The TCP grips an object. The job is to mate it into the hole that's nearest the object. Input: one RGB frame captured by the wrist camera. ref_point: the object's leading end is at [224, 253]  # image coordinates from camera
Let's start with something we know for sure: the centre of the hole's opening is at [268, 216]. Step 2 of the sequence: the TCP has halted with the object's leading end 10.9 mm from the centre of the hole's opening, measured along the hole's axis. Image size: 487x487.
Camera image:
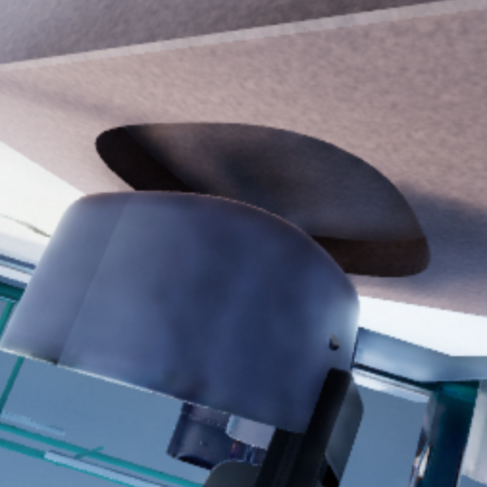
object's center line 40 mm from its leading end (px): [181, 386]
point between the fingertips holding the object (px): [334, 382]
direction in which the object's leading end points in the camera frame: [0.26, -0.92, 0.30]
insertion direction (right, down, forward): [0.28, -0.93, 0.24]
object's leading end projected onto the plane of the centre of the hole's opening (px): [236, 220]

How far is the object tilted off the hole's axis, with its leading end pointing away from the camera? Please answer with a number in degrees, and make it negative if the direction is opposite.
3.6

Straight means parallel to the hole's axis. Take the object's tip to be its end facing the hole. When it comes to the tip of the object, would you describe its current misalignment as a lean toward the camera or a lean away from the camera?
Away

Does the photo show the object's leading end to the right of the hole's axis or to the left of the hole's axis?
left

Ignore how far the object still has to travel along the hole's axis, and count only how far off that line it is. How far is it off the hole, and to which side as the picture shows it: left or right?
8.5 mm to the left

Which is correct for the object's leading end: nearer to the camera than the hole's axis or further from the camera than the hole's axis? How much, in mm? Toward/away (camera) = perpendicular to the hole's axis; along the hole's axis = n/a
further, 13.1 mm
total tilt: 3.7°
